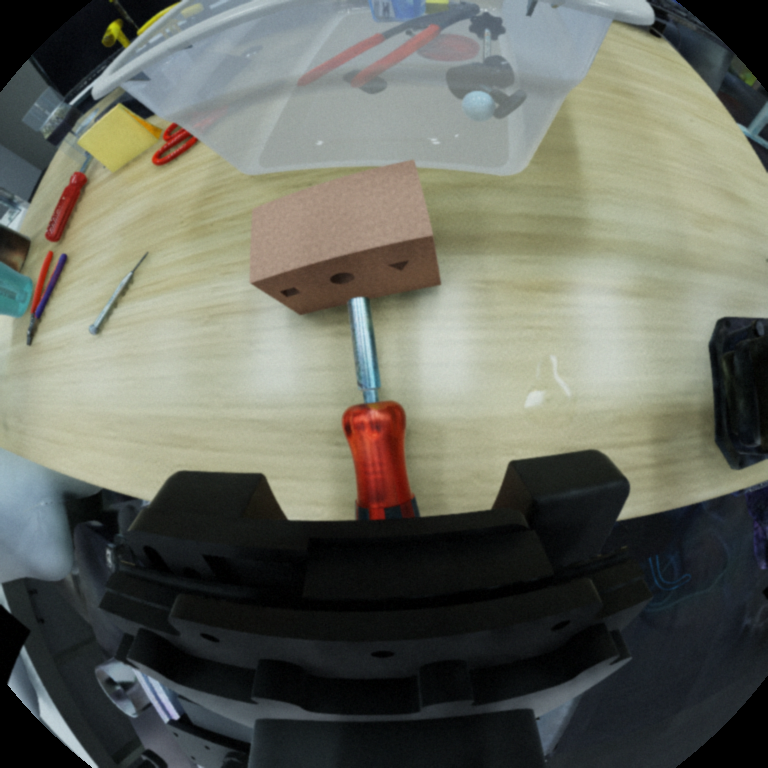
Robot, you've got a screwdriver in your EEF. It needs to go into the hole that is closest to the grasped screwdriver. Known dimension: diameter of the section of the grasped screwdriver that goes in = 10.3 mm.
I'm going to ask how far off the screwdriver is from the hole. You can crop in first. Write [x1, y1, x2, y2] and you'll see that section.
[300, 260, 440, 400]
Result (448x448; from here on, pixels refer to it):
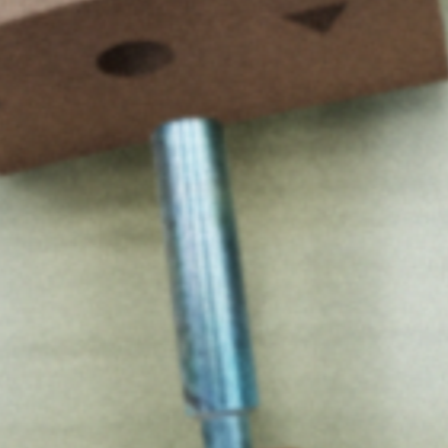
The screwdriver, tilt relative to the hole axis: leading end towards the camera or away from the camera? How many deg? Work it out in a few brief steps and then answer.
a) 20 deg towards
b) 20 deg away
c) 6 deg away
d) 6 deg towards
If it were straight, the screwdriver would be seen about 67° from end-on
It's seen about 73° from end-on
Its tail end leans 73 - 67 = 6° away from the camera, so its leading end points towards the camera
=> d
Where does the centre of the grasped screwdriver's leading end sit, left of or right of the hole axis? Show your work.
Leading end at (187, 127), hole at (135, 59)
Gap along the axis ≈ 11.8 mm
Pushed straight in, it lands at (178, 53)
Its miss has a component of 43.9 px right
Scale that way ≈ 6.94 px/mm
Offset = 43.9 / 6.94 = 6.3 mm
=> Right
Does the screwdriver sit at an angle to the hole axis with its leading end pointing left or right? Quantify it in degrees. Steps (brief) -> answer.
Leading end at (187, 127)
30 mm back along its center line: (213, 337)
If it were straight, that would be at (212, 334)
The difference has a component of 1.7 px right
At about 7.41 px/mm, that's 1.7 / 7.41 = 0.2 mm
Its tail end leans asin(0.2 / 30) = 0° that way
=> 0 deg
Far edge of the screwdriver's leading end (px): (187, 137)
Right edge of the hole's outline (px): (174, 54)
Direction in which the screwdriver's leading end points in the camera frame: [-0.13, -0.99, 0.03]
